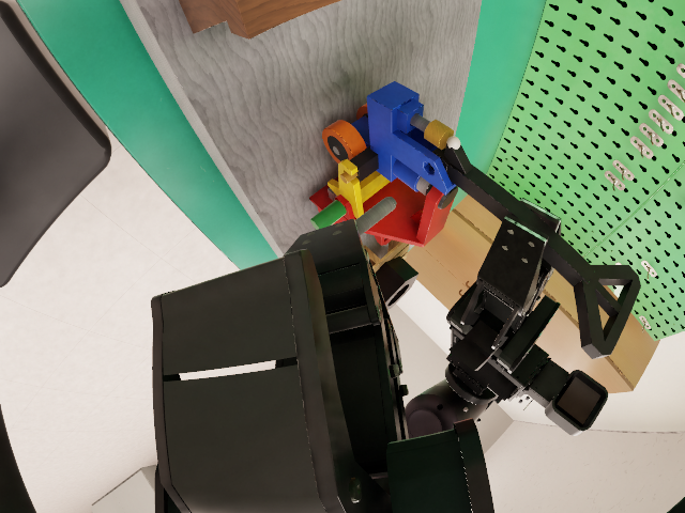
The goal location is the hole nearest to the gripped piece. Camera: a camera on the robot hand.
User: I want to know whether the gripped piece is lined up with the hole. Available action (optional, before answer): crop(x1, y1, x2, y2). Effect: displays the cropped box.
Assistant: crop(350, 120, 490, 260)
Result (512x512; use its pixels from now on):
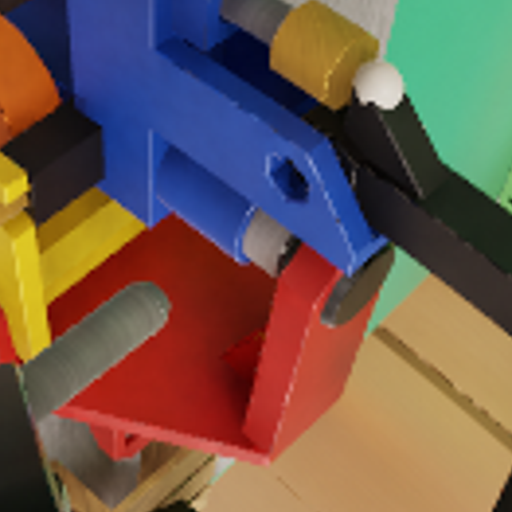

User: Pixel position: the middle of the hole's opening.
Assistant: [287, 179]

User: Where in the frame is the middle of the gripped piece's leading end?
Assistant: [155, 297]

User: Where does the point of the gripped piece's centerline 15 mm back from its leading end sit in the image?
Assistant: [84, 352]

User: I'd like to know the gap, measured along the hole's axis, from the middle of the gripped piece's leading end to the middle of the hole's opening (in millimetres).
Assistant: 37.2

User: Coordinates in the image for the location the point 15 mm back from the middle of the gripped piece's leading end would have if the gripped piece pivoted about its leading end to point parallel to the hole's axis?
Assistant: [82, 355]

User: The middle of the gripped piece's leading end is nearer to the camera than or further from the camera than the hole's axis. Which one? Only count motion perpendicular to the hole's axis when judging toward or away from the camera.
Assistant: Nearer

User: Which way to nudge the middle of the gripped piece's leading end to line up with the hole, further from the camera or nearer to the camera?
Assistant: Further
